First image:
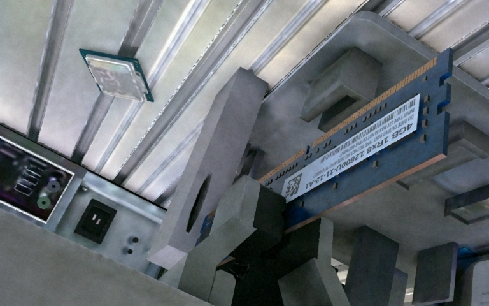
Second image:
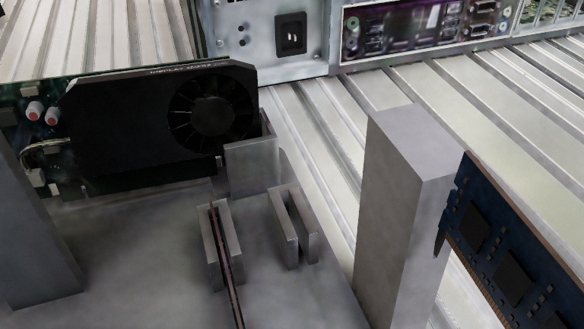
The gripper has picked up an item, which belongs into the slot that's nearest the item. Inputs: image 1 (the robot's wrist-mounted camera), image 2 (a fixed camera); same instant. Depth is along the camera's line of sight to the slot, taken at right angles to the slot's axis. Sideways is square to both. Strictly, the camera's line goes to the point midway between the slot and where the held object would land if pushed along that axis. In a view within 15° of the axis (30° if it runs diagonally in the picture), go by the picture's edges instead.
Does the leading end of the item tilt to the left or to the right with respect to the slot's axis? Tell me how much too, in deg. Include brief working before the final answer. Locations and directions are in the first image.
Leading end at (195, 248)
50 mm back along its center line: (253, 213)
If it were straight, that would be at (247, 219)
The difference has a component of 6.8 px to the right
At about 2.69 px/mm, that's 6.8 / 2.69 = 2.5 mm
Its rear end leans asin(2.5 / 50) = 3° that way, so its leading end points to the left
=> Left, 3°

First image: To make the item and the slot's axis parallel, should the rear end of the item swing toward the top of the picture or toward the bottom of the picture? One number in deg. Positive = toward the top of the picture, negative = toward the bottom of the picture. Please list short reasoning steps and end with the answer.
Leading end at (195, 248)
50 mm back along its center line: (253, 213)
If it were straight, that would be at (247, 219)
The difference has a component of 6.4 px toward the top of the picture
At about 2.88 px/mm, that's 6.4 / 2.88 = 2.2 mm
Its rear end leans asin(2.2 / 50) = 3° that way, so its leading end points toward the bottom of the picture
=> -3

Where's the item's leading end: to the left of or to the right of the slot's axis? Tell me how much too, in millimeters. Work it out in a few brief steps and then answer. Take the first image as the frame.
Leading end at (195, 248), slot at (199, 201)
Gap along the axis ≈ 4.1 mm
Pushed straight in, it lands at (192, 250)
Its miss has a component of 5.4 px to the left
Scale that way ≈ 2.18 px/mm
Offset = 5.4 / 2.18 = 2.5 mm
=> Left, 2.5 mm

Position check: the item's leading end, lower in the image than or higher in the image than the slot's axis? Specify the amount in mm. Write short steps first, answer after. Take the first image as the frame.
Leading end at (195, 248), slot at (199, 201)
Gap along the axis ≈ 4.1 mm
Pushed straight in, it lands at (192, 250)
Its miss has a component of 49.6 px toward the bottom of the picture
Scale that way ≈ 2.25 px/mm
Offset = 49.6 / 2.25 = 22.0 mm
=> Lower, 22.0 mm
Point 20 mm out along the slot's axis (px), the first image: (216, 187)
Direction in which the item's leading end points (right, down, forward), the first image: [-0.47, 0.39, 0.79]
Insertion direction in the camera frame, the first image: [-0.43, 0.35, 0.83]
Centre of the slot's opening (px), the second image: (443, 228)
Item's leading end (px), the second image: (452, 191)
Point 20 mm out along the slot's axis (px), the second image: (484, 281)
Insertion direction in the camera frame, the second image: [-0.31, -0.62, 0.72]
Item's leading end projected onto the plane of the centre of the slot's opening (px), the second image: (443, 181)

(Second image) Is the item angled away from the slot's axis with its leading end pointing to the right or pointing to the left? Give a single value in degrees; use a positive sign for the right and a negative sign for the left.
3

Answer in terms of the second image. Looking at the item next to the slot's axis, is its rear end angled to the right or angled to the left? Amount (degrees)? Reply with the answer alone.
Left, 3°
